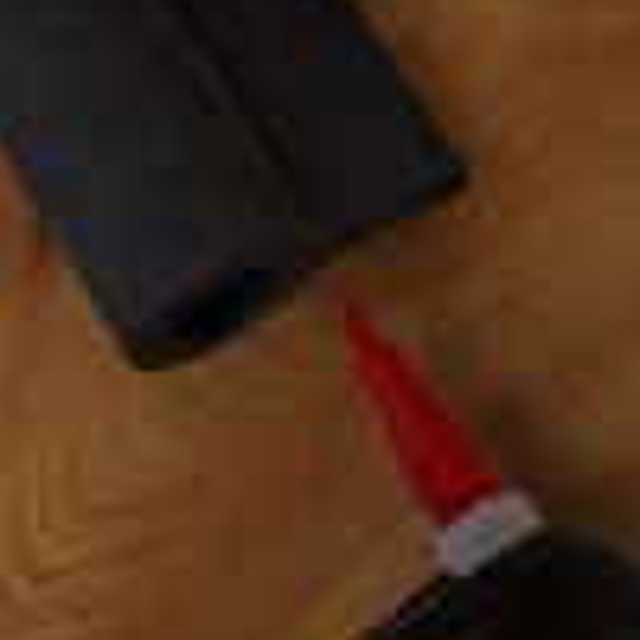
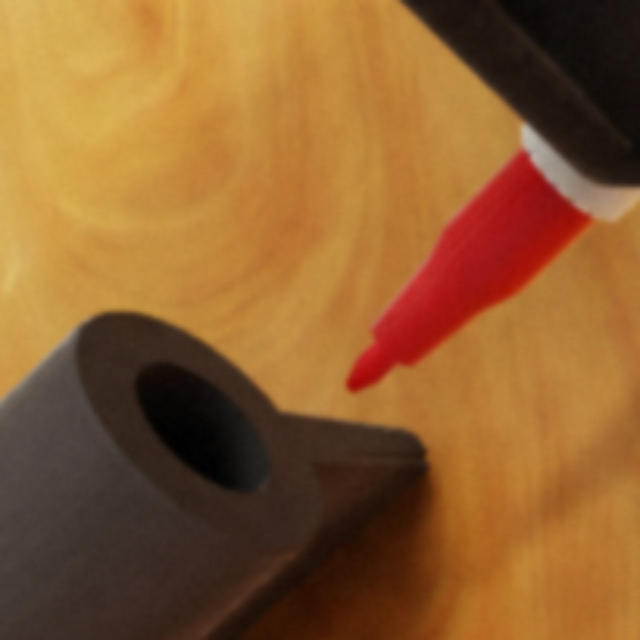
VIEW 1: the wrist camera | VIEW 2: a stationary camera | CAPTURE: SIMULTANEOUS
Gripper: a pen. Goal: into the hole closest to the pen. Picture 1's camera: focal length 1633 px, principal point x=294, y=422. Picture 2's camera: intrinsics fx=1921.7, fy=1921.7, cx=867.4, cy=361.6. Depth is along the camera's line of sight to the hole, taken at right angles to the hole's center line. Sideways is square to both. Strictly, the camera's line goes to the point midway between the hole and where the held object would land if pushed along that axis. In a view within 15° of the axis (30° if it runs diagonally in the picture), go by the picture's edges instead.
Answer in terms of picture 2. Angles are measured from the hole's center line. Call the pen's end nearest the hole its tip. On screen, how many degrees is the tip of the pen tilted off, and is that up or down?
2°, down

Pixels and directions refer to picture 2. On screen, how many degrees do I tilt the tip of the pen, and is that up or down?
2°, up

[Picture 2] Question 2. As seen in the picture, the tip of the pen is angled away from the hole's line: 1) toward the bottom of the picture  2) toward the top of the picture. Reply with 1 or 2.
1

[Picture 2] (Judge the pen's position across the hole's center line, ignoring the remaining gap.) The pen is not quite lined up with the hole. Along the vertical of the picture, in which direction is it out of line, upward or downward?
Downward

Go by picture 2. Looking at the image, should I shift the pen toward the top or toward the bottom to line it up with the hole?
Shift it toward the top of the image.

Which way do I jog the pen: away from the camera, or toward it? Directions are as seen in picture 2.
toward

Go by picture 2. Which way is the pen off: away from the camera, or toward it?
away
